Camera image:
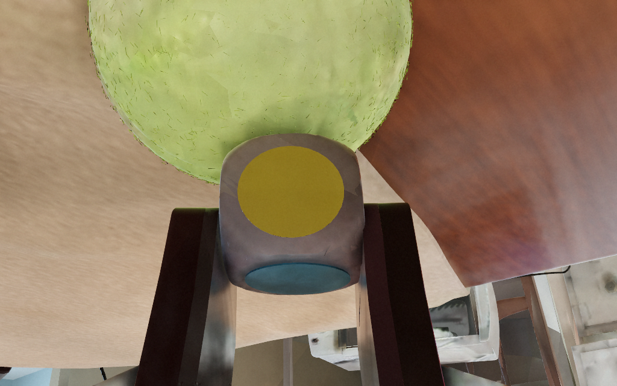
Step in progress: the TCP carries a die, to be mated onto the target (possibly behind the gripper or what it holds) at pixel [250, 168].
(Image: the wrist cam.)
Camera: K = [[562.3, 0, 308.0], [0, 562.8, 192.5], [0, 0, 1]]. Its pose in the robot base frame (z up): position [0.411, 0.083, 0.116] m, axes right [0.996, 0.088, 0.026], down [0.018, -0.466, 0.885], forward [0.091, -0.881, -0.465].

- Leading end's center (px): [291, 163]
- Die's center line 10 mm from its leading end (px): [292, 220]

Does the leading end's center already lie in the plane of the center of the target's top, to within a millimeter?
No
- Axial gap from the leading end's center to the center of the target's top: 5.9 mm
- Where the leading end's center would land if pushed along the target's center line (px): [291, 132]
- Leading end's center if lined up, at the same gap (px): [250, 197]

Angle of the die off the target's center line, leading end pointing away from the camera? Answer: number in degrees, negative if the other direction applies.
-1

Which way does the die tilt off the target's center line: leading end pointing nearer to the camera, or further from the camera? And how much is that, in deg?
Nearer, 1°

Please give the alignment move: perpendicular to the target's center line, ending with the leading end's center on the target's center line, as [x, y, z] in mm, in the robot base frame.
[-6.7, -12.1, 0.0]

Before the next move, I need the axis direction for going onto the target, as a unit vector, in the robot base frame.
[0.00, 0.00, -1.00]

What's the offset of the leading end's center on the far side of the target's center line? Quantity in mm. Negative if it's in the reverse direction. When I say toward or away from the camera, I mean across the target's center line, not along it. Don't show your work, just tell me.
-11.9

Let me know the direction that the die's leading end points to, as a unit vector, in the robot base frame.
[0.00, 0.02, -1.00]

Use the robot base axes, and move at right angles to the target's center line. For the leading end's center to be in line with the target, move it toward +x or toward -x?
-x
